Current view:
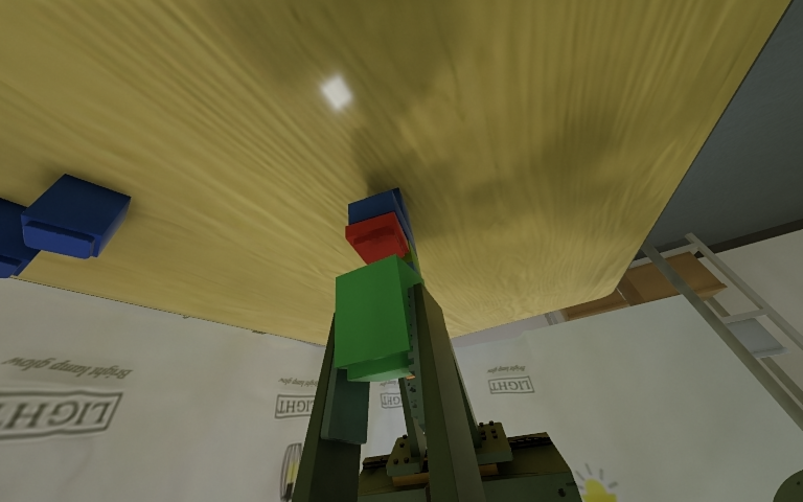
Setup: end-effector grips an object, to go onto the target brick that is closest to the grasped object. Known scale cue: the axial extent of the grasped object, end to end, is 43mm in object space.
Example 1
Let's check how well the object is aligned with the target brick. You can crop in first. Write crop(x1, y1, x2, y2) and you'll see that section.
crop(250, 130, 590, 470)
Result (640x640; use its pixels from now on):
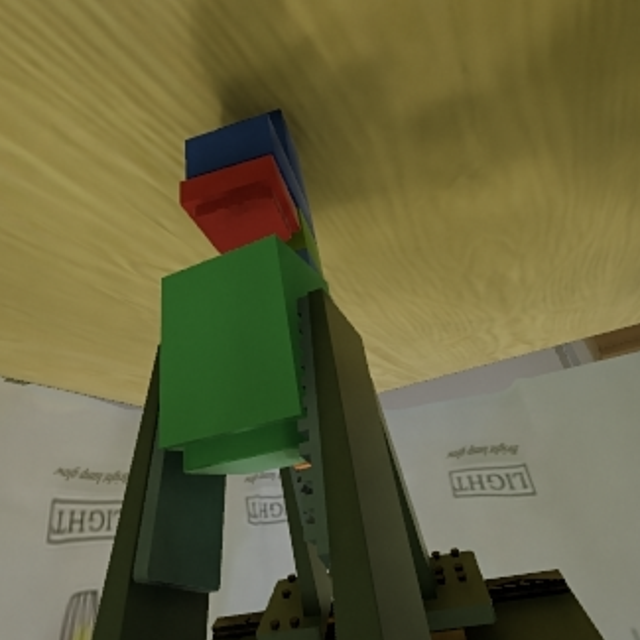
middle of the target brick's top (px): (245, 229)
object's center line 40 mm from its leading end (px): (266, 446)
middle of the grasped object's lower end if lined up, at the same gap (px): (253, 310)
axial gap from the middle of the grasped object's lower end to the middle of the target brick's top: 29.5 mm

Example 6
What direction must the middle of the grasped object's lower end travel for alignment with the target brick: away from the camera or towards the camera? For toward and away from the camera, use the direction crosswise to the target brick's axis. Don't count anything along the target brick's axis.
away

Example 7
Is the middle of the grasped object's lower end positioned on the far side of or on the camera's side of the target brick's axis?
camera's side
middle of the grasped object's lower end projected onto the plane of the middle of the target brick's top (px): (241, 194)
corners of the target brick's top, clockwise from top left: (189, 218), (271, 194), (294, 239), (223, 259)
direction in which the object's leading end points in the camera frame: [-0.13, -0.83, 0.54]
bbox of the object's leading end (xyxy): [160, 232, 328, 315]
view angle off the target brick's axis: 55 degrees

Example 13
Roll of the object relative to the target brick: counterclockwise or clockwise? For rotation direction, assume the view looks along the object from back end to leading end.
counterclockwise

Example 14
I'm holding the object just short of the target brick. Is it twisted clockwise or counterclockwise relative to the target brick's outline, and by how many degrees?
Counterclockwise, 11 degrees.
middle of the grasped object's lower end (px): (249, 280)
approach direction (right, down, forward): [-0.13, -0.81, 0.57]
